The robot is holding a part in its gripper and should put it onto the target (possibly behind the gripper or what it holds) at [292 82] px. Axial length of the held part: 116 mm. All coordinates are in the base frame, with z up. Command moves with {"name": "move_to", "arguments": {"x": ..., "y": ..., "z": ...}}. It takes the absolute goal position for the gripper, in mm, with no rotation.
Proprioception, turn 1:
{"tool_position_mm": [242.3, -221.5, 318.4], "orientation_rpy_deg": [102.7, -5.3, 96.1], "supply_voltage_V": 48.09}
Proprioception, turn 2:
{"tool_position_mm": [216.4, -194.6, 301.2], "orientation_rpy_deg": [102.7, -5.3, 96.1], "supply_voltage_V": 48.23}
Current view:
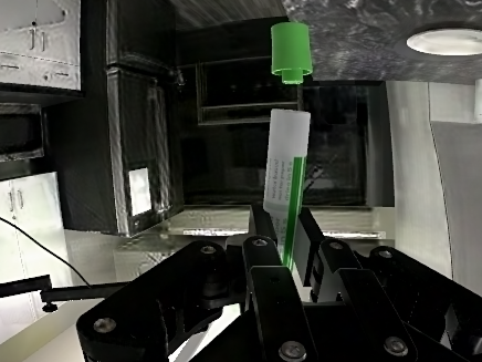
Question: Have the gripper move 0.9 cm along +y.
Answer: {"name": "move_to", "arguments": {"x": 216.4, "y": -185.6, "z": 301.2}}
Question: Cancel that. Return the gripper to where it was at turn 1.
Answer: {"name": "move_to", "arguments": {"x": 242.3, "y": -221.5, "z": 318.4}}
